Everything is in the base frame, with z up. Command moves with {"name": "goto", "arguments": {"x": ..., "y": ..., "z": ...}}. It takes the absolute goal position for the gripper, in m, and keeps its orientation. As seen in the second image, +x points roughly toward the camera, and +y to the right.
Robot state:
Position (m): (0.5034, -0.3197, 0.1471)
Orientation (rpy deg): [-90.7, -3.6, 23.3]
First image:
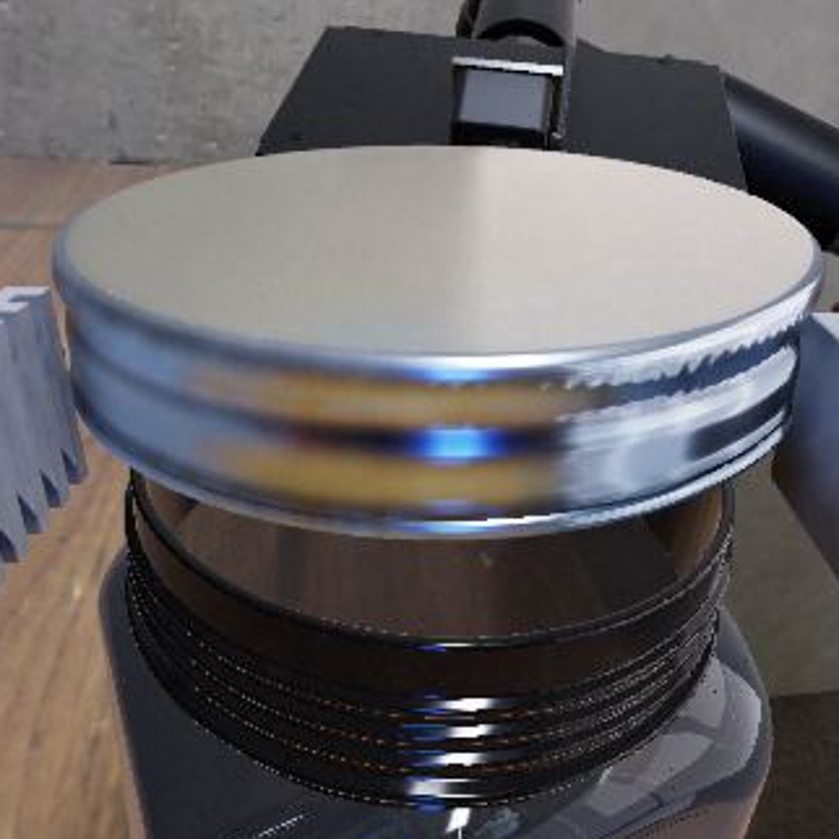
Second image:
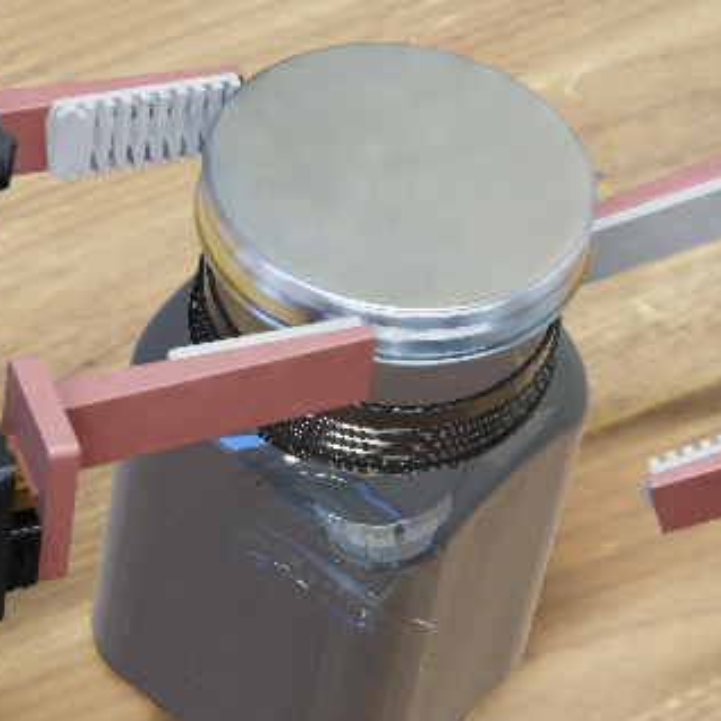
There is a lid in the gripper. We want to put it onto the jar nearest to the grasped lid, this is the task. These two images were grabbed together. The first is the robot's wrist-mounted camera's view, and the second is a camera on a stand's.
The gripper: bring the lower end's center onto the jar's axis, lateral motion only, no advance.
{"name": "goto", "arguments": {"x": 0.5037, "y": -0.3187, "z": 0.1471}}
